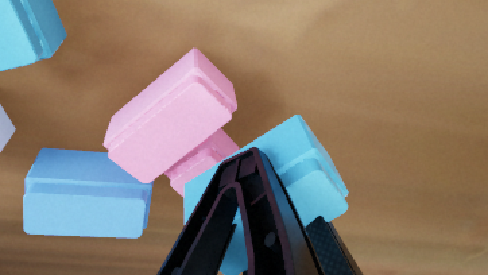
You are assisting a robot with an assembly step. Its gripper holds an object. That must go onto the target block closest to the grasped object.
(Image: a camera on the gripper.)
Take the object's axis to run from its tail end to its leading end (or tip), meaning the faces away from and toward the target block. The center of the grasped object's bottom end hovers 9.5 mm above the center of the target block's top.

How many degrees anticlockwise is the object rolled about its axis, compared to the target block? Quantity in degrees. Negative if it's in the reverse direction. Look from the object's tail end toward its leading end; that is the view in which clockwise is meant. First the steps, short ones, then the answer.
Across its leading end, its midline runs from (202, 204) to (314, 135)
Matched to the target block, that would run from (206, 208) to (310, 130)
So it's rolled about 7° clockwise
=> -7

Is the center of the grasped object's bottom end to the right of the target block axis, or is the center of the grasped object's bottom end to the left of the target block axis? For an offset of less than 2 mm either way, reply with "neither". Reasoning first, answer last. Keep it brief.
Leading end at (257, 170), target block at (169, 136)
Gap along the axis ≈ 9.5 mm
Pushed straight on, it lands at (252, 150)
Its miss has a component of 80.9 px to the right
Scale that way ≈ 3.23 px/mm
Offset = 80.9 / 3.23 = 25.0 mm
=> right

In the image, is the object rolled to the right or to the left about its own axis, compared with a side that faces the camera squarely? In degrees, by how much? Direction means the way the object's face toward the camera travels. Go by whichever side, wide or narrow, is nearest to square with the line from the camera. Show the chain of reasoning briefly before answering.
Across its leading end, its midline runs from (202, 204) to (314, 135)
Square to the camera, that would run from (191, 188) to (322, 152)
So it's rolled about 21° to the left
=> left, 21°

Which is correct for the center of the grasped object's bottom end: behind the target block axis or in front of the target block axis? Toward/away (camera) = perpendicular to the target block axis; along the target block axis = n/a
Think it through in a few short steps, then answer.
Leading end at (257, 170), target block at (169, 136)
Gap along the axis ≈ 9.5 mm
Pushed straight on, it lands at (252, 150)
Its miss has a component of 23.4 px away from the viewer
Scale that way ≈ 2.64 px/mm
Offset = 23.4 / 2.64 = 8.9 mm
=> behind
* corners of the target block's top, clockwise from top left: (103, 155), (196, 79), (235, 117), (146, 187)
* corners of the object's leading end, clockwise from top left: (182, 184), (298, 112), (330, 156), (220, 222)
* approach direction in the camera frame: [-0.13, -0.39, 0.91]
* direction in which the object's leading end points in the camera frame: [-0.14, -0.41, 0.90]
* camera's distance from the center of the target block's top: 12.4 cm
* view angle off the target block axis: 36°
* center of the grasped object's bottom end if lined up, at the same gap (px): (168, 156)
